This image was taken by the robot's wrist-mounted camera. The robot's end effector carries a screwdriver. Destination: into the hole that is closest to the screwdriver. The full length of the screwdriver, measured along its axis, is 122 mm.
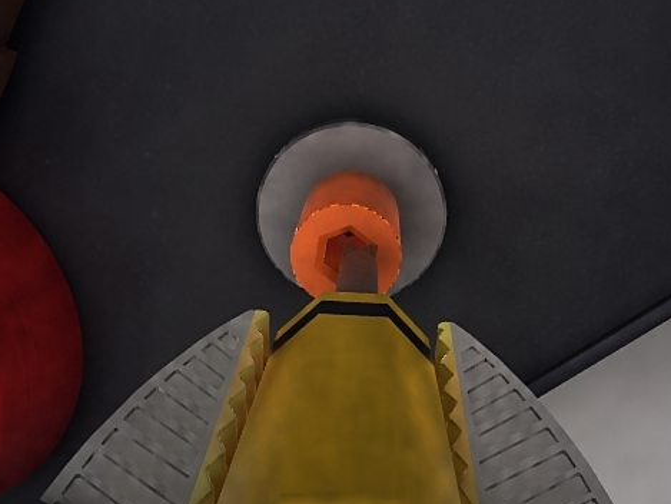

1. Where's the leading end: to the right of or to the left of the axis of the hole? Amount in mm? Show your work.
Leading end at (359, 257), hole at (345, 257)
Gap along the axis ≈ 2.0 mm
Pushed straight in, it lands at (359, 254)
Its miss has a component of 13.6 px to the right
Scale that way ≈ 3.99 px/mm
Offset = 13.6 / 3.99 = 3.4 mm
Final answer: 3.4 mm right
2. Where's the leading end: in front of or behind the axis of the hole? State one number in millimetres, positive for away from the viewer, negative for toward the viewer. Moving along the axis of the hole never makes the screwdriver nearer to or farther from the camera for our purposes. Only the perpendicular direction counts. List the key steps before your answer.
Leading end at (359, 257), hole at (345, 257)
Gap along the axis ≈ 2.0 mm
Pushed straight in, it lands at (359, 254)
Its miss has a component of 4.4 px toward the viewer
Scale that way ≈ 3.72 px/mm
Offset = 4.4 / 3.72 = 1.2 mm
Final answer: -1.2
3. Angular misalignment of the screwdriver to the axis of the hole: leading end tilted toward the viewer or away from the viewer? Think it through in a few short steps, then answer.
If it were straight, the screwdriver would be seen about 22° from end-on
It's seen about 15° from end-on
Its back end leans 22 - 15 = 7° toward the viewer, so its leading end points away from the viewer
Final answer: Away
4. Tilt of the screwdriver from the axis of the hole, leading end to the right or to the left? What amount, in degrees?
0°
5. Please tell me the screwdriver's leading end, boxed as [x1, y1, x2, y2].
[343, 241, 375, 272]
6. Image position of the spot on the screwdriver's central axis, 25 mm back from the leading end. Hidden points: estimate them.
(357, 287)
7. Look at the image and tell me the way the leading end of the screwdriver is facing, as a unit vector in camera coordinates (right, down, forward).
[0.01, -0.17, 0.99]
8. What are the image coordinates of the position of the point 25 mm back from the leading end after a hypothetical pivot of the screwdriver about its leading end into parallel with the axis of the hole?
(355, 300)
